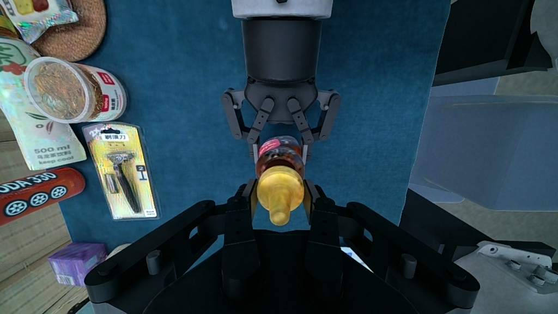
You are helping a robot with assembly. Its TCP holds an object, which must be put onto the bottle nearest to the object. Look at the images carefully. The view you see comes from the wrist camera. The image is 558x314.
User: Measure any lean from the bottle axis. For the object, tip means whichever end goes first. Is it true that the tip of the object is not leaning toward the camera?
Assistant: No
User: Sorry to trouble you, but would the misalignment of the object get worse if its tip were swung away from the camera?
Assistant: No
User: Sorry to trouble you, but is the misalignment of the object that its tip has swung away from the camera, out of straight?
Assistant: No
